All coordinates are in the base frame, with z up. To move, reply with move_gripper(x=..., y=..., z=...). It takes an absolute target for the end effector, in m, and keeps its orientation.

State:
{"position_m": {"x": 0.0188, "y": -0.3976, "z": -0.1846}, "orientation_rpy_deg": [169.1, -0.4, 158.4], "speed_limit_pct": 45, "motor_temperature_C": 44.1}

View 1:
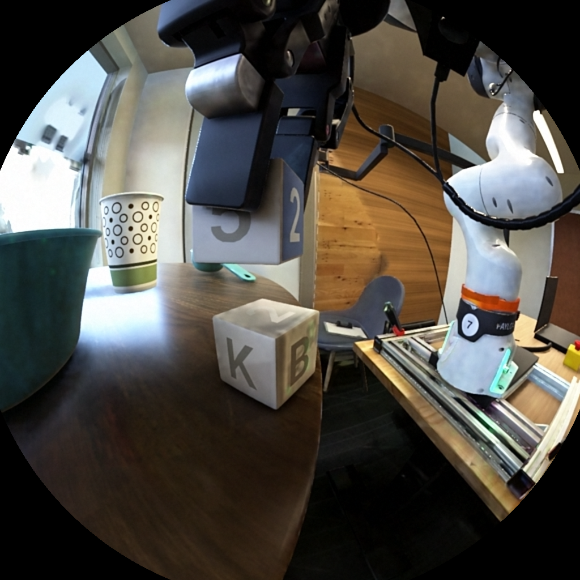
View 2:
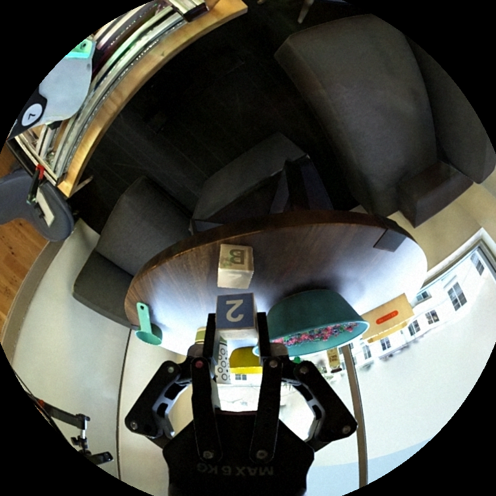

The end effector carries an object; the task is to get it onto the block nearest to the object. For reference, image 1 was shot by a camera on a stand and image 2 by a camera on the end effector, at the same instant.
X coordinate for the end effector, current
0.0188 m
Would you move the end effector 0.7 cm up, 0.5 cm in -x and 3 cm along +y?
move_gripper(x=0.0138, y=-0.3676, z=-0.1776)
